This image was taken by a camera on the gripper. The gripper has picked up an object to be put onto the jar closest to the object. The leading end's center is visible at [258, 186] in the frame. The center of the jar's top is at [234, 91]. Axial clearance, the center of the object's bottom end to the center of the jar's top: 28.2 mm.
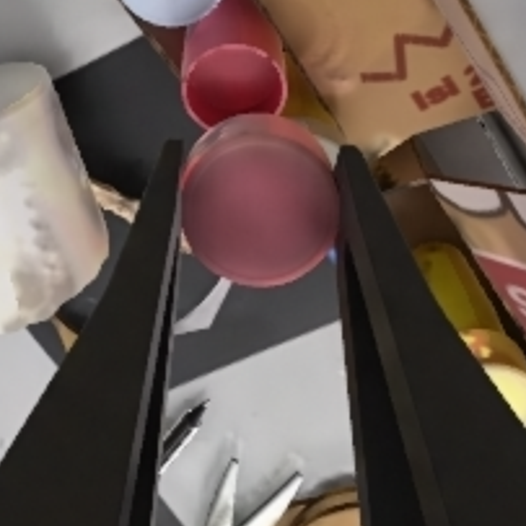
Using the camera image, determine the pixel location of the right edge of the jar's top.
[287, 88]
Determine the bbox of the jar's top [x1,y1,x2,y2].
[182, 44, 286, 136]
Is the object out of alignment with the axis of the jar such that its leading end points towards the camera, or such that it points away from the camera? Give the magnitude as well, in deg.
11° away
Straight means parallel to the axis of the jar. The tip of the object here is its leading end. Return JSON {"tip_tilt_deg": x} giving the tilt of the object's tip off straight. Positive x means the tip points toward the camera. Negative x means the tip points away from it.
{"tip_tilt_deg": -11}
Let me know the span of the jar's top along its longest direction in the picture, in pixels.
105
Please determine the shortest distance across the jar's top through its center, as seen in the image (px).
91
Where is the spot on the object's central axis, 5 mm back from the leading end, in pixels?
[259, 199]
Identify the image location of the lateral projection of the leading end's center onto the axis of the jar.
[237, 171]
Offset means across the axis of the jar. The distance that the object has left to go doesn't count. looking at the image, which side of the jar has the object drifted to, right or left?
right
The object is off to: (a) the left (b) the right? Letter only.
b
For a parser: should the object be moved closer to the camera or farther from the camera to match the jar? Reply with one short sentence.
It should be moved closer to the camera.
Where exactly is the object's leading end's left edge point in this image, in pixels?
[181, 189]
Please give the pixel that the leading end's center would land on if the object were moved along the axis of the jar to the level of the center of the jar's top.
[251, 103]
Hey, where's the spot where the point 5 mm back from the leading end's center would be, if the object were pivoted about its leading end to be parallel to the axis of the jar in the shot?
[259, 204]
